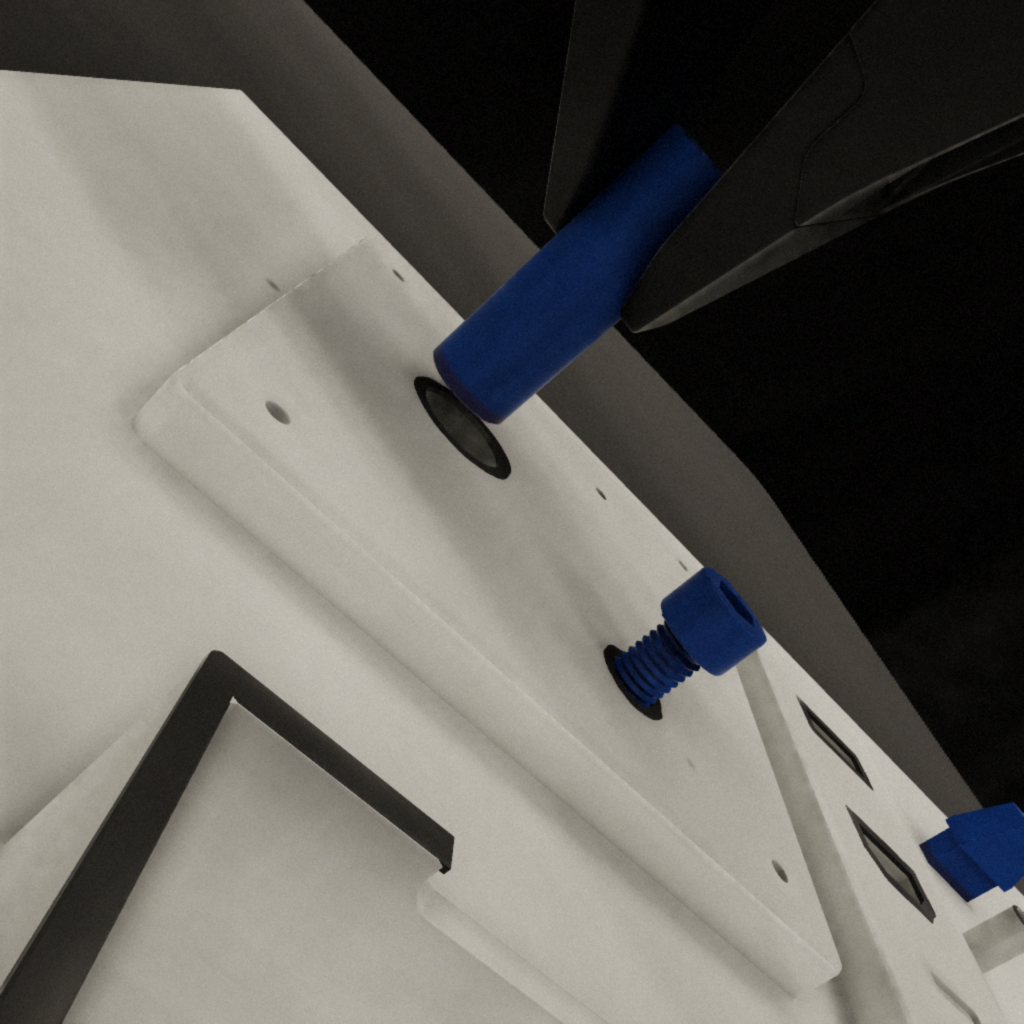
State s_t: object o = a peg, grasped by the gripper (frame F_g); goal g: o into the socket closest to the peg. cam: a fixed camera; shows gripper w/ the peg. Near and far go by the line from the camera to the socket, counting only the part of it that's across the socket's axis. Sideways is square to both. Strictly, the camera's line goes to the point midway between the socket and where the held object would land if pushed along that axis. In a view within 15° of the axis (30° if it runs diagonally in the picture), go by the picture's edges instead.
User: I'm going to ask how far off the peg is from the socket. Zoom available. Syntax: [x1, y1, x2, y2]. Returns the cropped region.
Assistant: [330, 90, 830, 590]
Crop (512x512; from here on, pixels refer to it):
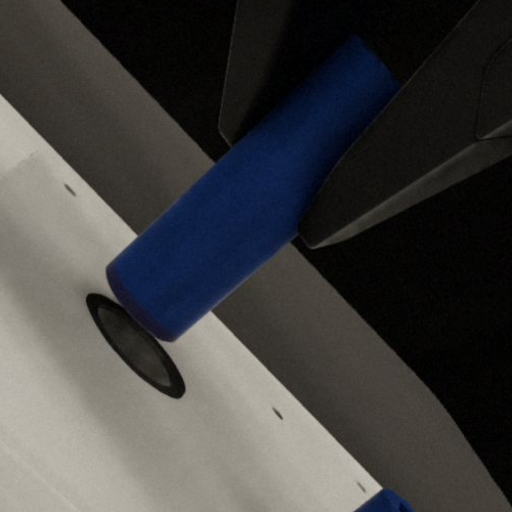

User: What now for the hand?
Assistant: Swing the peg's rear end 2° farther from the camera, pivoting on its leading end. Move the peg 4 mm down in the image and 2 mm closer to the camera. Then guide it straight in.
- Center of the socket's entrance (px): [137, 345]
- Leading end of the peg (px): [139, 305]
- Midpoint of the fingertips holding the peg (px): [270, 182]
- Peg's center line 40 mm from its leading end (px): [336, 128]
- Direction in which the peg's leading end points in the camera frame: [-0.73, 0.60, 0.33]
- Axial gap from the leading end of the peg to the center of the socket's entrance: 4 mm
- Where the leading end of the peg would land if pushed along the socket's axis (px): [121, 322]
